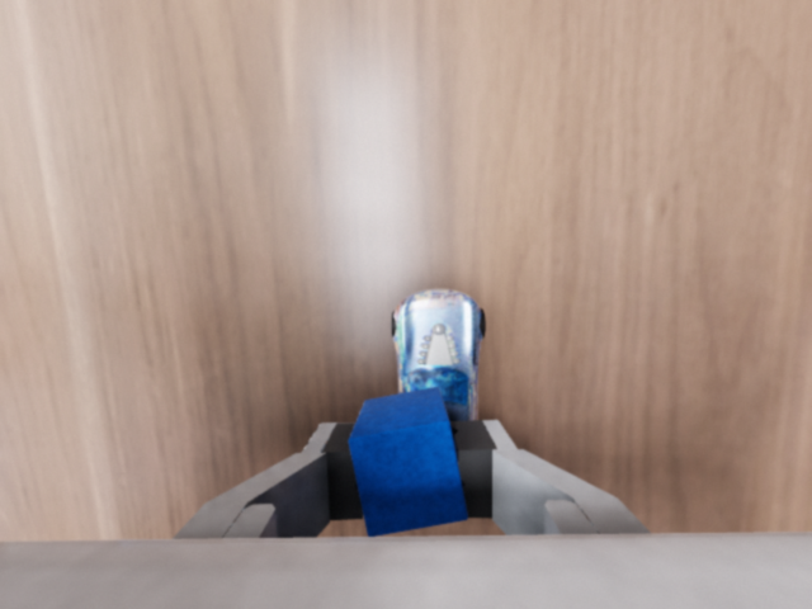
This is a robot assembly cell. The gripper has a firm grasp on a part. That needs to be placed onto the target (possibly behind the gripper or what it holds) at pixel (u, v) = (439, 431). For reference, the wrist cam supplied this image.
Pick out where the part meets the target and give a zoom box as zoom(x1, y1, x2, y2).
zoom(270, 350, 490, 570)
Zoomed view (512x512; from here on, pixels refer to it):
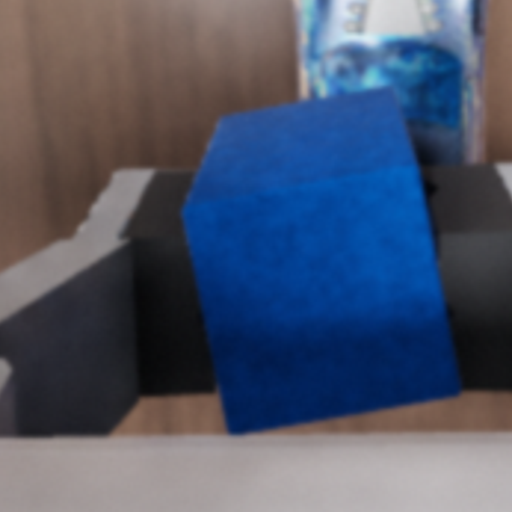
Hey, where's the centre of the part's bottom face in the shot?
(322, 184)
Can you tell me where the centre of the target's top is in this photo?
(395, 188)
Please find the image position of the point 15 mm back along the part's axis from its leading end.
(322, 247)
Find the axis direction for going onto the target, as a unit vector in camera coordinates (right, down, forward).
[0.07, -0.11, 0.99]
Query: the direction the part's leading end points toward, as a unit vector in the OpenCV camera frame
[0.01, -0.04, 1.00]
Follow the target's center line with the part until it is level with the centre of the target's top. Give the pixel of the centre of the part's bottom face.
(323, 175)
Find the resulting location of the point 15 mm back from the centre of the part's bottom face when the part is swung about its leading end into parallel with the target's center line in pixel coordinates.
(315, 255)
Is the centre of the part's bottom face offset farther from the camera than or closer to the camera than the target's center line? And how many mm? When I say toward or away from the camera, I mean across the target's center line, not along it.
1.6 mm closer
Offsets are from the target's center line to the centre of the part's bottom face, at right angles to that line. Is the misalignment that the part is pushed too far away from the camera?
No
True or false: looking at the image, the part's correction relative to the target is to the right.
True
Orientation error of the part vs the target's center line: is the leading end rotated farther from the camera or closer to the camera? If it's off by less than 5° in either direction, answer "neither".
neither
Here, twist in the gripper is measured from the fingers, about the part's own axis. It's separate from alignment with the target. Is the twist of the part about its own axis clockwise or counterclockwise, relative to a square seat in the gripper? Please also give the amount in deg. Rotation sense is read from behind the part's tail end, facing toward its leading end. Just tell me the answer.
10° counterclockwise
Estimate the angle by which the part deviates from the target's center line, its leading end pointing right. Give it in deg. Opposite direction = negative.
-3
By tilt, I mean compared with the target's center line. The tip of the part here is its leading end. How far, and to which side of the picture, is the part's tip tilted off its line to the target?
3° to the left
